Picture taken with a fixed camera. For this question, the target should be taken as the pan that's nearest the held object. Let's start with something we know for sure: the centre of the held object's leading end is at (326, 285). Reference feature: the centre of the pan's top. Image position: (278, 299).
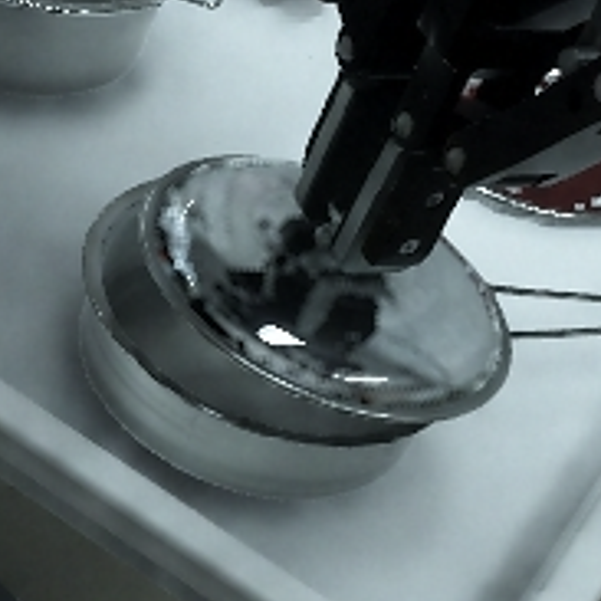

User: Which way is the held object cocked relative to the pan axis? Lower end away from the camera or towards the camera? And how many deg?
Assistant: 3° towards
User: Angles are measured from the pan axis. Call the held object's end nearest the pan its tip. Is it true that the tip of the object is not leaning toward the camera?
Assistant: No
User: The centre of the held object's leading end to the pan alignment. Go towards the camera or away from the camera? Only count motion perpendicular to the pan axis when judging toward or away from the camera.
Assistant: away
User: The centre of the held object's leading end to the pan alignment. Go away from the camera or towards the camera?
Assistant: away
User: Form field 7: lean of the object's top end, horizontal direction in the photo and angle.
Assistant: Right, 3°
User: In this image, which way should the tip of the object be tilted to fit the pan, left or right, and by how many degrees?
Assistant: Right, 3 degrees
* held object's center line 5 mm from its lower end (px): (334, 269)
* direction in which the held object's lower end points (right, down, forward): [-0.38, 0.78, 0.49]
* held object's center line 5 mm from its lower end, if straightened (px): (333, 269)
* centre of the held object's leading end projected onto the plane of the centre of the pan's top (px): (305, 333)
